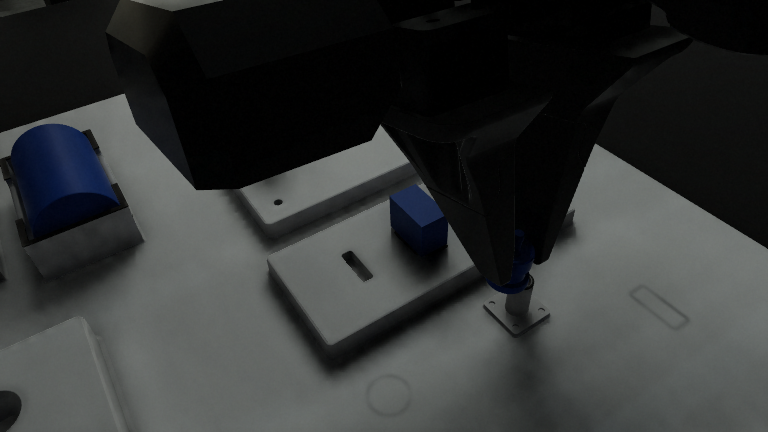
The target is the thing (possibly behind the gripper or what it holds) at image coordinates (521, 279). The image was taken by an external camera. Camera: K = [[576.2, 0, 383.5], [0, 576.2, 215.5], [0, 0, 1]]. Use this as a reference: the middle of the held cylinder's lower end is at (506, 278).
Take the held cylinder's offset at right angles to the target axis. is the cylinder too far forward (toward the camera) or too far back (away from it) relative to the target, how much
too far forward, 2.9 mm
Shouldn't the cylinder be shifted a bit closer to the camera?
No
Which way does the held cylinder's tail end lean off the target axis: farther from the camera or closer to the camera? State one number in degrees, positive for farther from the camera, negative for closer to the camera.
0
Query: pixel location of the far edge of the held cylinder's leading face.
(509, 262)
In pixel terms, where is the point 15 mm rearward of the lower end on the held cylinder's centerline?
(515, 248)
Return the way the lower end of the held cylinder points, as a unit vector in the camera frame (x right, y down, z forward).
[-0.04, 0.71, 0.70]
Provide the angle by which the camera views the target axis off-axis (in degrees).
42
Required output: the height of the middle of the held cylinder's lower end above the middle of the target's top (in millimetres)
2.6
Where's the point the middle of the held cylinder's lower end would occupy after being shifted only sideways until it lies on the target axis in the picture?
(522, 274)
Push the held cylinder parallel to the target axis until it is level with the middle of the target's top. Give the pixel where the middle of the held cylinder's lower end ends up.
(505, 283)
